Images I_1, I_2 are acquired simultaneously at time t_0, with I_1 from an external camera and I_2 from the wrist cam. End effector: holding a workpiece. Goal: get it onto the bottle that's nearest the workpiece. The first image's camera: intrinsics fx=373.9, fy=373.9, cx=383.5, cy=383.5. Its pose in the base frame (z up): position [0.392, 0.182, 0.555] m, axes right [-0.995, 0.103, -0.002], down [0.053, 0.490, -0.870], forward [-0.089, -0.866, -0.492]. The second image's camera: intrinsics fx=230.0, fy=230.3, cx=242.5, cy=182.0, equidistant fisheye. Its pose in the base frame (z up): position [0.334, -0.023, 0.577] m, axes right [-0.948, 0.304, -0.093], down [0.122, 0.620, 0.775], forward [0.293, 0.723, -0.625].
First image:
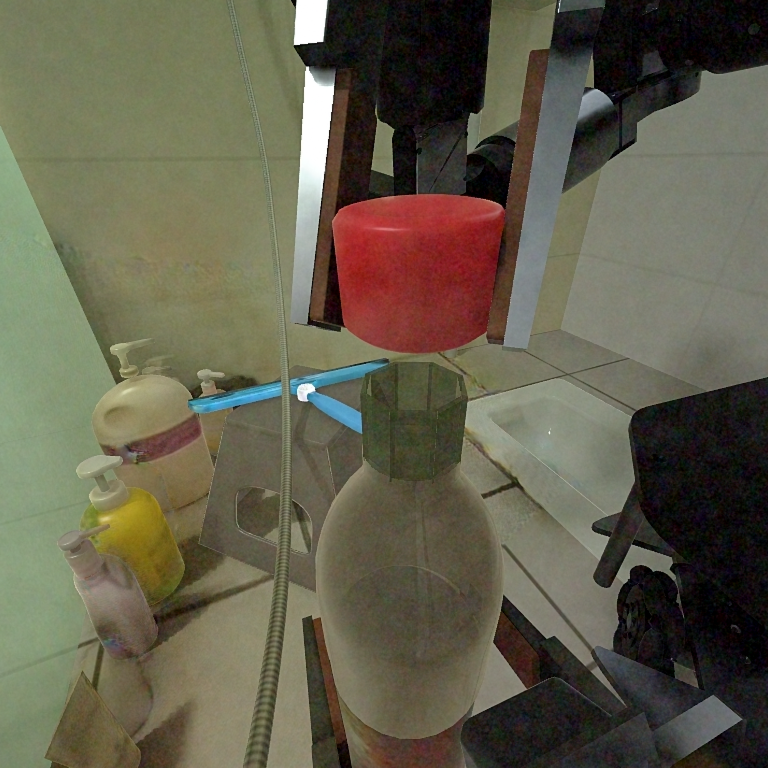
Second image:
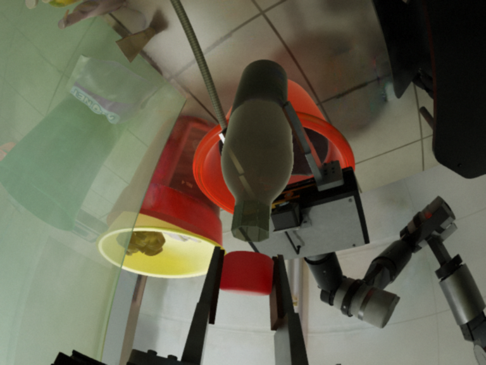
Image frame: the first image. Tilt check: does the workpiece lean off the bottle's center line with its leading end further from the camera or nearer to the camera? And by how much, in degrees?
5 deg further
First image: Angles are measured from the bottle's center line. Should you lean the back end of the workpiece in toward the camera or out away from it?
away
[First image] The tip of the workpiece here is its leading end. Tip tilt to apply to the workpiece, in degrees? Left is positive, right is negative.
+2°
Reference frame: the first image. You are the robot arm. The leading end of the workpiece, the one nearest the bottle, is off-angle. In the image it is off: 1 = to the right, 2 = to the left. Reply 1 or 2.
1
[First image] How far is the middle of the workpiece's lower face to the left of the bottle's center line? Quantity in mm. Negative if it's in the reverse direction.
-0.3
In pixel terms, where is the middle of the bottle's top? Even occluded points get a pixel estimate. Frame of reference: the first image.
[413, 383]
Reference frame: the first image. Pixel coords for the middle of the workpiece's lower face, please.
[417, 321]
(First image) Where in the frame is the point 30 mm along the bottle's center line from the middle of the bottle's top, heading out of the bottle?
[419, 251]
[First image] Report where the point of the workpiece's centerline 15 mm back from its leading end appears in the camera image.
[418, 249]
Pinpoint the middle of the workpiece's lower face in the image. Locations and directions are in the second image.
[248, 257]
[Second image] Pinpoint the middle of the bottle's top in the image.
[250, 234]
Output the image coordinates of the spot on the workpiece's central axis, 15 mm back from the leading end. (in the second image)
[246, 280]
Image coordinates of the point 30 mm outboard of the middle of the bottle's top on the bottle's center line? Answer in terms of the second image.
[246, 278]
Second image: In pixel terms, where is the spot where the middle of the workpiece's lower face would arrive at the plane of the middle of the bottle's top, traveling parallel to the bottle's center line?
[250, 235]
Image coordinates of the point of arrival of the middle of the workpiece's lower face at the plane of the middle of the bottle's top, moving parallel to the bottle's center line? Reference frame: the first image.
[414, 385]
